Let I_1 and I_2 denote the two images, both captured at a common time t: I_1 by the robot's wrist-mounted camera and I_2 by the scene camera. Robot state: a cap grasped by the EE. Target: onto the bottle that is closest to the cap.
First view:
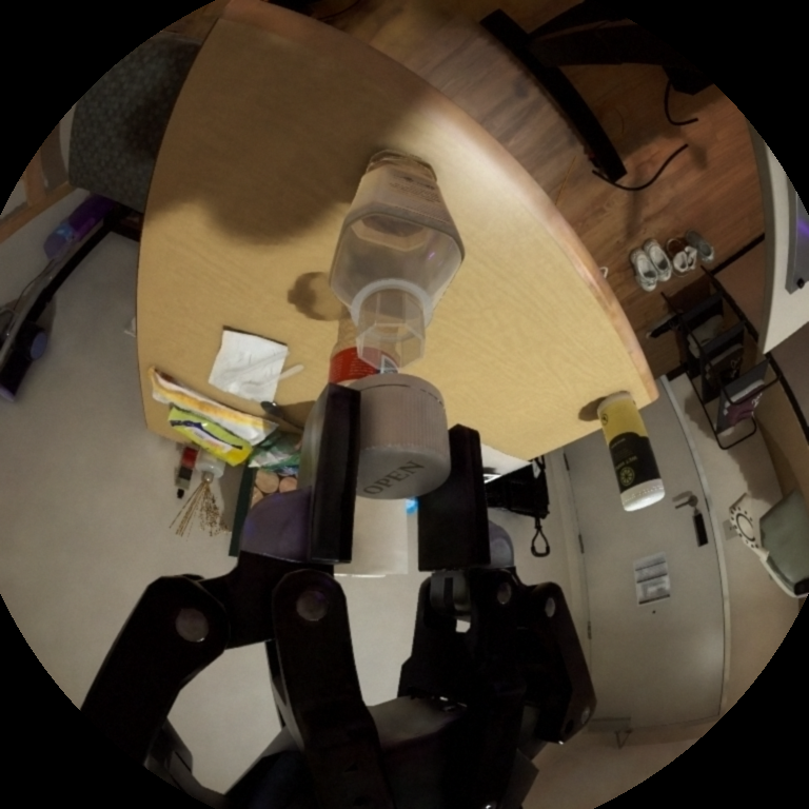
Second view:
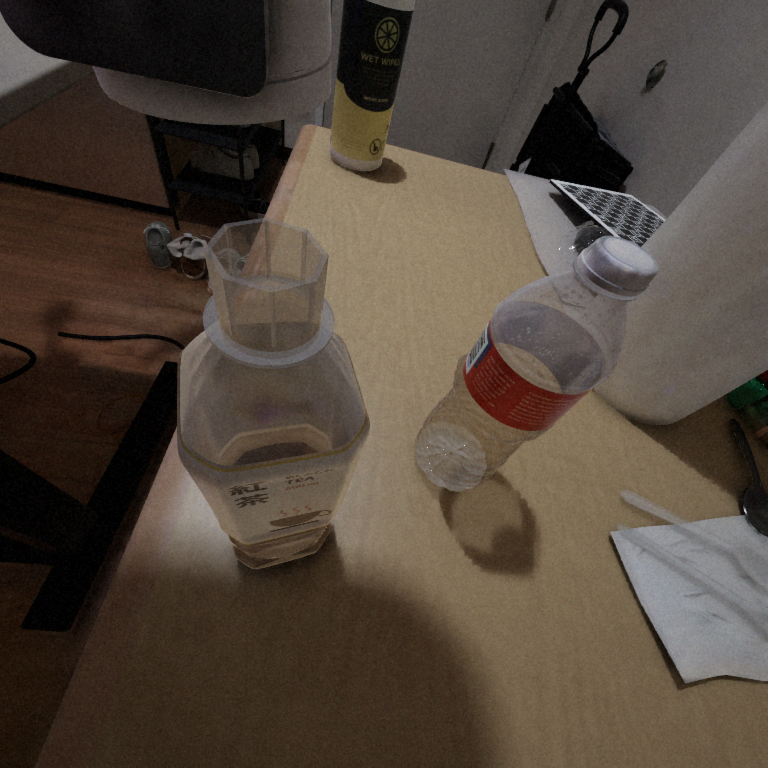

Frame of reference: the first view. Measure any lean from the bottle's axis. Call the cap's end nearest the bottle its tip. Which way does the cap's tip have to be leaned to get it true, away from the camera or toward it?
Toward
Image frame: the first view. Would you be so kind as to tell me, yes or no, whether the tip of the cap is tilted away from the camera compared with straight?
Yes
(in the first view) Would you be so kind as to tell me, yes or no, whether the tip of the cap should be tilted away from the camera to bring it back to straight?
No
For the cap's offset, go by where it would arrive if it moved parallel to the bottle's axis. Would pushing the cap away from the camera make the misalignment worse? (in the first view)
No
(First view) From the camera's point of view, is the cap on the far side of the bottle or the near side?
The near side
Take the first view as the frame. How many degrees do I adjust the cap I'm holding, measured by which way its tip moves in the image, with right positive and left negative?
2°
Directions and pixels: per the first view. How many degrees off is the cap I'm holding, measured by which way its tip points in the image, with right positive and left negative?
-2°
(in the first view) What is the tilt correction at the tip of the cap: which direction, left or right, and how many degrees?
Right, 2°
